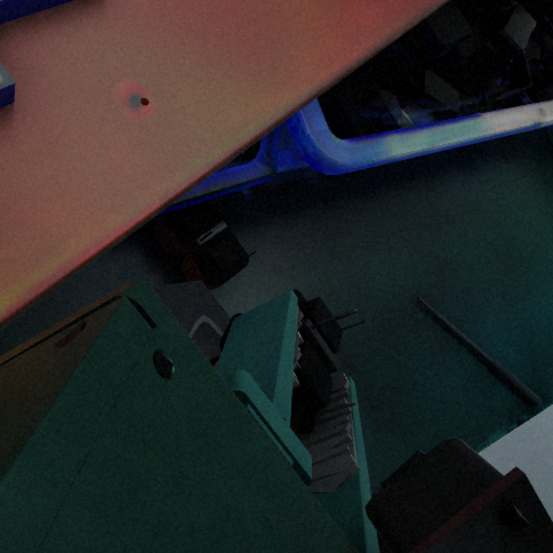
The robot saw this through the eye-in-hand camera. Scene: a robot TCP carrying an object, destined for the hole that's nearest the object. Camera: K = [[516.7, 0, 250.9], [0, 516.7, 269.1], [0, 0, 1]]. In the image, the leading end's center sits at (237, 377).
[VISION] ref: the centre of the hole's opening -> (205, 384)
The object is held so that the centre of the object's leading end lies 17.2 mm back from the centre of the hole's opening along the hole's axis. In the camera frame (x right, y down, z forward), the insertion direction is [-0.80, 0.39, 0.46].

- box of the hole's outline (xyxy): [161, 322, 240, 458]
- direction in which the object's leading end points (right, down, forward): [-0.79, 0.38, 0.48]
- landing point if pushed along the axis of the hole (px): (203, 390)
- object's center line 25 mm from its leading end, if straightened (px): (292, 357)

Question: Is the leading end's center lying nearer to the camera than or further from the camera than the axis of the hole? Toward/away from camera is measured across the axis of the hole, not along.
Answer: nearer

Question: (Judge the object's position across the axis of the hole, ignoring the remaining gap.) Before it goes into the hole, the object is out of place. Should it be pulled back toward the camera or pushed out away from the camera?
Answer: Pushed out

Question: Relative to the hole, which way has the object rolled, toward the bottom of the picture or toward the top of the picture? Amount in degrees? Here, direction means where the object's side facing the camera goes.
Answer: up, 2°

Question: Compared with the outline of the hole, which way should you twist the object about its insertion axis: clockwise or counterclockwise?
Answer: Twist it counterclockwise.

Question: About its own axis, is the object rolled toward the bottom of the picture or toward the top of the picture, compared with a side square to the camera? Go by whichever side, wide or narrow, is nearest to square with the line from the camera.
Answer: down

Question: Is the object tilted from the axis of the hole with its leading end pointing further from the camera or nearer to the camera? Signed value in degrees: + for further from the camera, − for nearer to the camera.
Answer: 1
